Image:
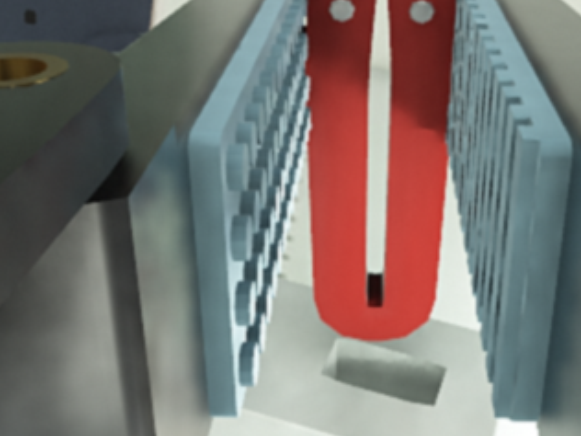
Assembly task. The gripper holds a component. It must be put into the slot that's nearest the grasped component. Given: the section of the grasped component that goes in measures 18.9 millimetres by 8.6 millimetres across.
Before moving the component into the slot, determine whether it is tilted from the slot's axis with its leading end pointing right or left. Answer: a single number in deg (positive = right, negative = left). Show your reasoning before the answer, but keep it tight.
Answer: Leading end at [373, 323]
50 mm back along its center line: [380, 59]
If it were straight, that would be at [393, 60]
The difference has a component of 12.9 px left
At about 7.83 px/mm, that's 12.9 / 7.83 = 1.6 mm
Its back end leans asin(1.6 / 50) = 2° that way, so its leading end points right
=> 2

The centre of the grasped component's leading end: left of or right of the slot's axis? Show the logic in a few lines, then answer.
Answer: Leading end at [373, 323], slot at [384, 370]
Gap along the axis ≈ 7.7 mm
Pushed straight in, it lands at [371, 353]
Its miss has a component of 13.9 px left
Scale that way ≈ 5.9 px/mm
Offset = 13.9 / 5.9 = 2.4 mm
=> left

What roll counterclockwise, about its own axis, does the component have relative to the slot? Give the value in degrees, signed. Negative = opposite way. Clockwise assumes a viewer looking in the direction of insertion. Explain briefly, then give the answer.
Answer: Across its leading end, its midline runs from [340, 323] to [406, 324]
Matched to the slot, that would run from [342, 315] to [405, 331]
So it's rolled about 17° counterclockwise
=> 17

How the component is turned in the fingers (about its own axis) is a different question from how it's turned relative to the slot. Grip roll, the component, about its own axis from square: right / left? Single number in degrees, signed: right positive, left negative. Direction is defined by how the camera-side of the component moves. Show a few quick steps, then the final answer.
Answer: Across its leading end, its midline runs from [340, 323] to [406, 324]
Square in the fingers, that would run from [340, 322] to [406, 324]
So it's rolled about 0°
=> 0

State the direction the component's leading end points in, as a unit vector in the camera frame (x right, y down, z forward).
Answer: [-0.03, 0.76, 0.65]

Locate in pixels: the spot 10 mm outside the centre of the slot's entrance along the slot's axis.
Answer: [387, 331]
